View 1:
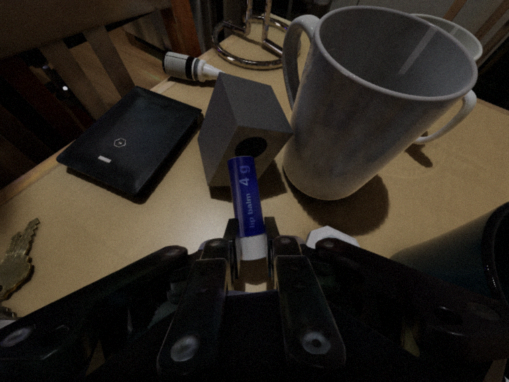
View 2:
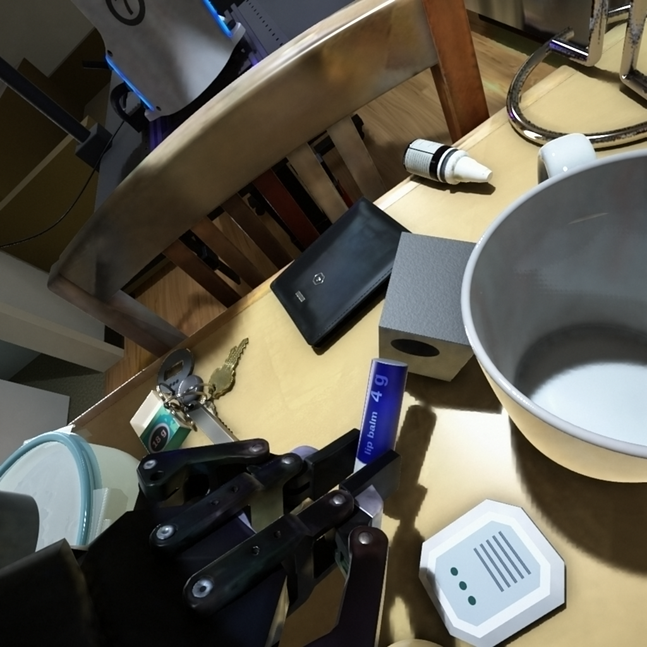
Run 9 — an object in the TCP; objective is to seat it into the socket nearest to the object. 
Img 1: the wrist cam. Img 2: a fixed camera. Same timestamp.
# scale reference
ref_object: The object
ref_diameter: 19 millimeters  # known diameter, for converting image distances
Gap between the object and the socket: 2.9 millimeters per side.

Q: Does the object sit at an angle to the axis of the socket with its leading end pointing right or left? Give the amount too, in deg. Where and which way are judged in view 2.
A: left, 3 degrees
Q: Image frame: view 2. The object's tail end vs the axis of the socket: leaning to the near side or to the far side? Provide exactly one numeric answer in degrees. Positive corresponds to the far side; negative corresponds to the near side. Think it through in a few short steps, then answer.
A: If it were straight, the object would be seen about 75° from end-on
It's seen about 96° from end-on
Its tail end leans 96 - 75 = 21° to the far side, so its leading end points to the near side
So: 21
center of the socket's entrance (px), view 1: (251, 148)
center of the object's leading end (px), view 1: (240, 159)
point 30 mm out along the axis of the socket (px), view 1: (263, 183)
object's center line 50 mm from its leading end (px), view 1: (250, 231)
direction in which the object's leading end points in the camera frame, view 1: [-0.15, -0.98, 0.11]
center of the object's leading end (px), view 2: (390, 361)
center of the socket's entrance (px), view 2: (414, 348)
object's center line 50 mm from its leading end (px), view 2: (374, 455)
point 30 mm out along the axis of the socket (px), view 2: (402, 405)
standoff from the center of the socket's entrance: 9.3 mm
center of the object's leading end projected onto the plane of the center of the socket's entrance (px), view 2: (394, 344)
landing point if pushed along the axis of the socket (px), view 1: (237, 149)
